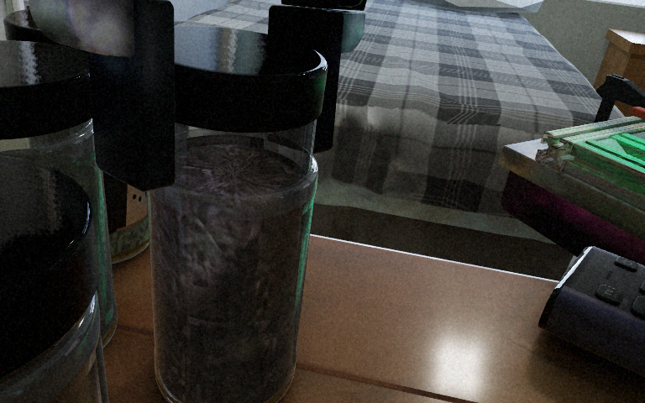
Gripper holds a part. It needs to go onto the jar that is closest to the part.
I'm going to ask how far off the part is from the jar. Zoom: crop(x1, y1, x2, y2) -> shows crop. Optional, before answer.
crop(40, 0, 380, 340)
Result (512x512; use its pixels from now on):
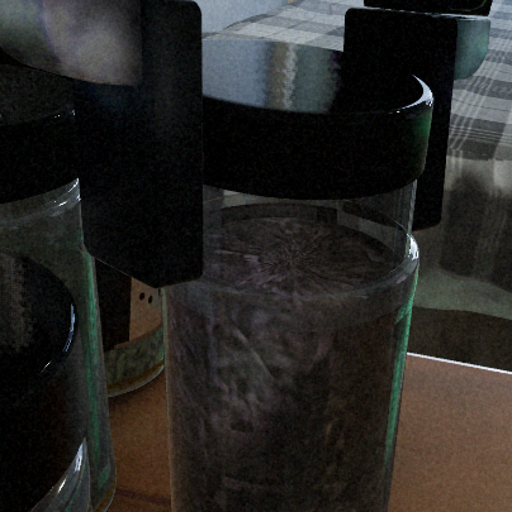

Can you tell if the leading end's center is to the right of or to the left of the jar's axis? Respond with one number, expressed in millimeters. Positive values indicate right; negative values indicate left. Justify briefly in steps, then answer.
Leading end at [285, 147], jar at [291, 235]
Gap along the axis ≈ 14.9 mm
Pushed straight on, it lands at [283, 231]
Its miss has a component of 8.5 px left
Scale that way ≈ 6.01 px/mm
Offset = 8.5 / 6.01 = 1.4 mm
=> -1.4

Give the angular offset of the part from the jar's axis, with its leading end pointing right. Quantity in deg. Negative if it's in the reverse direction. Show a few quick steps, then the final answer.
Leading end at [285, 147]
10 mm back along its center line: [289, 85]
If it were straight, that would be at [287, 85]
The difference has a component of 2.3 px right
At about 6.56 px/mm, that's 2.3 / 6.56 = 0.4 mm
Its tail end leans asin(0.4 / 10) = 2° that way, so its leading end points left
=> -2

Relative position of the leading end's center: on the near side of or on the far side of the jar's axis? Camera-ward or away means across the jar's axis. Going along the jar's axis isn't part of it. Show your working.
Leading end at [285, 147], jar at [291, 235]
Gap along the axis ≈ 14.9 mm
Pushed straight on, it lands at [283, 231]
Its miss has a component of 3.3 px to the far side
Scale that way ≈ 2.43 px/mm
Offset = 3.3 / 2.43 = 1.4 mm
=> far side
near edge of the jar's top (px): [290, 297]
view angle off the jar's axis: 66°
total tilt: 2°
